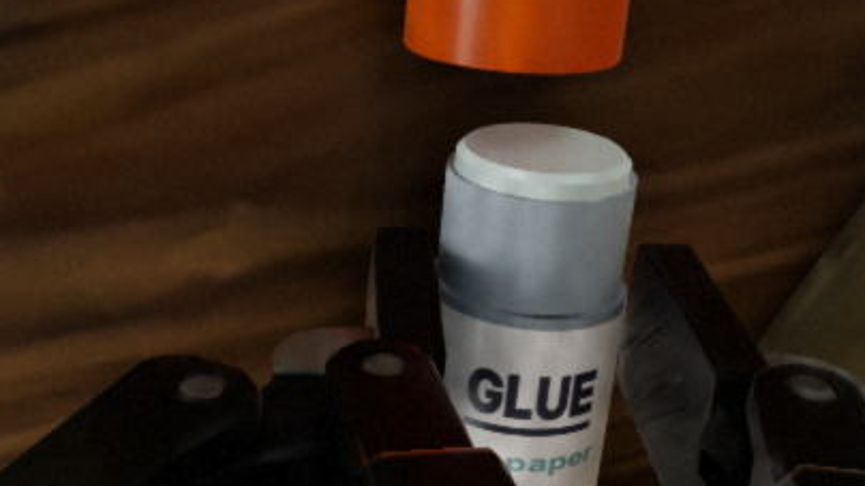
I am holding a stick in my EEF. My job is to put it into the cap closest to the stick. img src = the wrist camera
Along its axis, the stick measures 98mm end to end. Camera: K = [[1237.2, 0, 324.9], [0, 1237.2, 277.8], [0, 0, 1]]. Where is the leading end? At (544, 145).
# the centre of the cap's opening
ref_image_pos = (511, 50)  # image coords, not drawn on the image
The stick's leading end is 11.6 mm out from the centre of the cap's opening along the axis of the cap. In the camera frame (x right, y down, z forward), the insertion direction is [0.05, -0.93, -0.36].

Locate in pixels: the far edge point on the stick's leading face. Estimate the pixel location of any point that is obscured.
(546, 120)
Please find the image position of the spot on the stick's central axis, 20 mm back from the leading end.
(526, 287)
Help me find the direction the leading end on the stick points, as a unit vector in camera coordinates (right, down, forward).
[0.05, -0.91, -0.41]
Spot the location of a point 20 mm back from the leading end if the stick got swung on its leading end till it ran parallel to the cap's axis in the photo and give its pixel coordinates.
(527, 290)
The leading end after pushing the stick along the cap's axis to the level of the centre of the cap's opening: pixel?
(555, 55)
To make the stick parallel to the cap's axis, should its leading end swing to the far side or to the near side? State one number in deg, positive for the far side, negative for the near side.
3
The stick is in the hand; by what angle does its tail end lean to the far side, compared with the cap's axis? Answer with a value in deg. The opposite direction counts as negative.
3
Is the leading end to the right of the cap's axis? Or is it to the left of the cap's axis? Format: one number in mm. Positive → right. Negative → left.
5.5
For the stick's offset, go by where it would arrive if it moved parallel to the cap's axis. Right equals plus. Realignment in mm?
-5.5 mm
